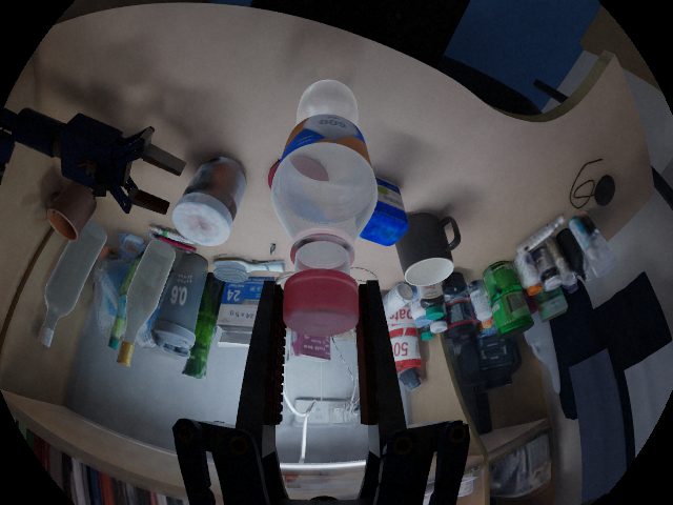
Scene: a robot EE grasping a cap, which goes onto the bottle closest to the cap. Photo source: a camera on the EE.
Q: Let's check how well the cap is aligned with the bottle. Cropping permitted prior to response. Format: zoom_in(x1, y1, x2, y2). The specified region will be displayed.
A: zoom_in(270, 240, 380, 350)
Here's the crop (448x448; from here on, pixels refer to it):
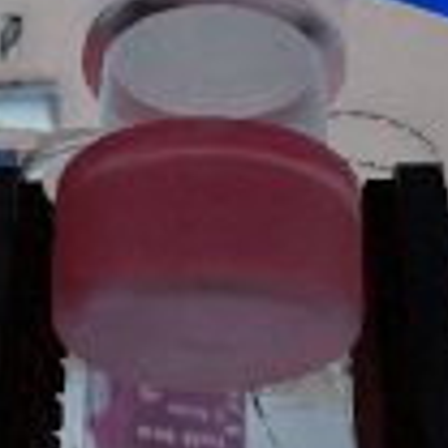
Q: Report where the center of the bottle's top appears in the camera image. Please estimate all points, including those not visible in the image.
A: (211, 178)
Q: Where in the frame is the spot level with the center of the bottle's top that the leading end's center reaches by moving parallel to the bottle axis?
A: (209, 156)
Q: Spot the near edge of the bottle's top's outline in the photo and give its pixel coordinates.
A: (213, 112)
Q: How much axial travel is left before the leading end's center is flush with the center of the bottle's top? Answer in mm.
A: 5 mm
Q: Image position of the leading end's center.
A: (208, 198)
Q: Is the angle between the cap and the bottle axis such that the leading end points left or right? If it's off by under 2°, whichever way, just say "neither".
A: neither
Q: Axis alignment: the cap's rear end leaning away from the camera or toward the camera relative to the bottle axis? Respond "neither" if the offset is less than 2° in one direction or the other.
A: neither
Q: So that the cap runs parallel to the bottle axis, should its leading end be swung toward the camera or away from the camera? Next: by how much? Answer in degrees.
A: 0°
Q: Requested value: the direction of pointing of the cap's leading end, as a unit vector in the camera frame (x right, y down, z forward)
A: [-0.02, -0.79, 0.62]
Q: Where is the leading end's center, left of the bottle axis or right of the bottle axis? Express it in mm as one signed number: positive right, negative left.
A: 0
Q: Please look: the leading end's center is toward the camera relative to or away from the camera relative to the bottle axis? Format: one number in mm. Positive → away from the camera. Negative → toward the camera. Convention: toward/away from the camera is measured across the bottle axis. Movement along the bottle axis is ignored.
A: -5
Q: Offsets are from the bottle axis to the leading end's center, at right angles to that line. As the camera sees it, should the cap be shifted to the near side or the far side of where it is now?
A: the far side
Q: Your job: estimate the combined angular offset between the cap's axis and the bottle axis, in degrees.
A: 1
